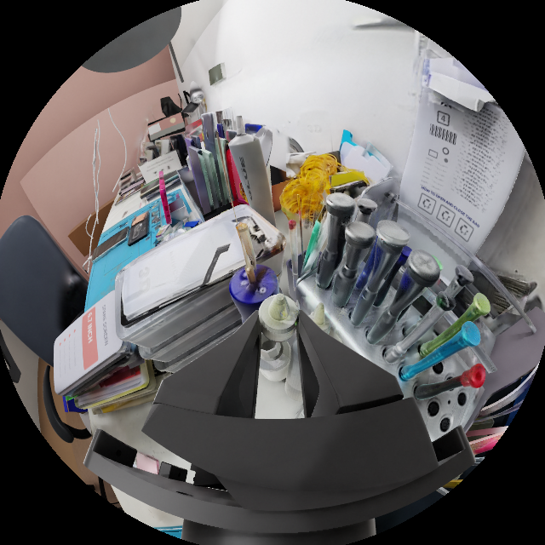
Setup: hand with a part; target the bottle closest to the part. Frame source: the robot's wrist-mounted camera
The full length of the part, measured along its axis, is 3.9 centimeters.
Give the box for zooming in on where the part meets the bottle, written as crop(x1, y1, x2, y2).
crop(240, 280, 340, 380)
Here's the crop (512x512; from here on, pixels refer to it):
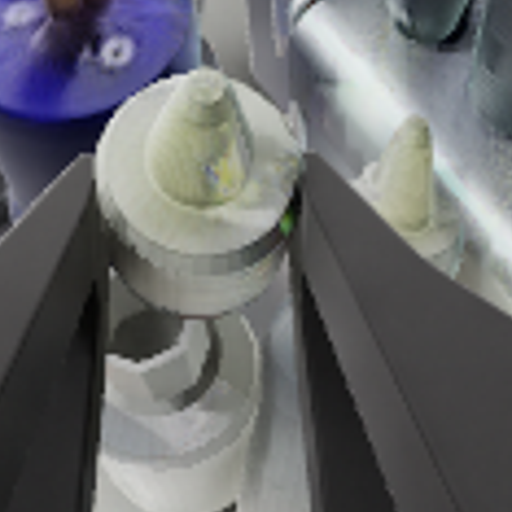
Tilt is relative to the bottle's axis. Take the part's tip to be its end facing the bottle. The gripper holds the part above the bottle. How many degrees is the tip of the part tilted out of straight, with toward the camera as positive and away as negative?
-5.2°
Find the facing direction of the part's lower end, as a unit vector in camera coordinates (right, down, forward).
[0.02, 0.58, 0.81]
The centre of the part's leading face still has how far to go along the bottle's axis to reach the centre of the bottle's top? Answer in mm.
25.3 mm
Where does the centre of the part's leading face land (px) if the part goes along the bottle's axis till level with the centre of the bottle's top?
(211, 300)
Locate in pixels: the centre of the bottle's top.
(136, 314)
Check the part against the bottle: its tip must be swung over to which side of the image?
Right
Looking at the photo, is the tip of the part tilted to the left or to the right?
To the left.
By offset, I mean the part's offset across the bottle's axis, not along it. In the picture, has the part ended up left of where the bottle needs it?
No
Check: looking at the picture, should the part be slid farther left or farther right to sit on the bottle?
Farther left
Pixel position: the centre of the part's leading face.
(194, 232)
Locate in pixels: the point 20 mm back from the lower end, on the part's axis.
(196, 167)
